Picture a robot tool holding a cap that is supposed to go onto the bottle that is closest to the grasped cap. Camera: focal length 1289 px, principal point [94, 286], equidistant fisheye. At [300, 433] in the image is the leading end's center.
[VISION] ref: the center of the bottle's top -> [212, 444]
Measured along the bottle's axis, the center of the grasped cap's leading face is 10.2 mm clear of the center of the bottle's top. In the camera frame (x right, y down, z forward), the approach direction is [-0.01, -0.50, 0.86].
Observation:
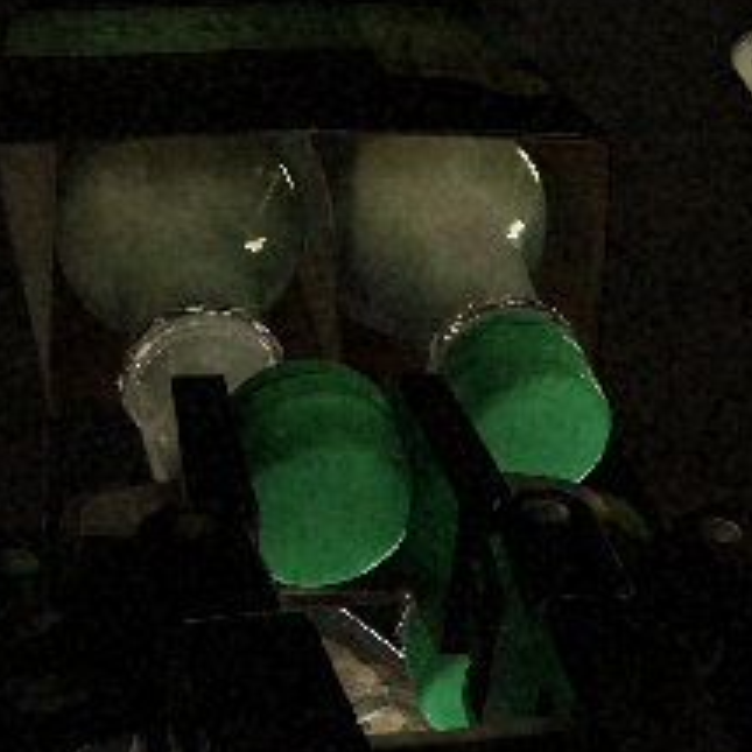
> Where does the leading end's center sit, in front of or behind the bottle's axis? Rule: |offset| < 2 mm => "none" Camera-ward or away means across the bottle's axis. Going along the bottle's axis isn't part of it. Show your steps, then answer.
Leading end at [300, 433], bottle at [212, 444]
Gap along the axis ≈ 10.2 mm
Pushed straight on, it lands at [290, 391]
Its miss has a component of 36.5 px toward the viewer
Scale that way ≈ 5.48 px/mm
Offset = 36.5 / 5.48 = 6.7 mm
=> In front
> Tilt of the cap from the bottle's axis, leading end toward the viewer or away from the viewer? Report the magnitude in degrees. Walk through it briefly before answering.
If it were straight, the cap would be seen about 38° from end-on
It's seen about 38° from end-on
Its tail end leans 38 - 38 = 0°
=> 0°
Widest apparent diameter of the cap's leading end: 181 px
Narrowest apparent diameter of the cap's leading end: 143 px
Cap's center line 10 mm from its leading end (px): [312, 478]
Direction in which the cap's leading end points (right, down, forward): [-0.02, -0.50, 0.87]
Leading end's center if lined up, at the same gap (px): [219, 487]
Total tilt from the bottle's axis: 0°
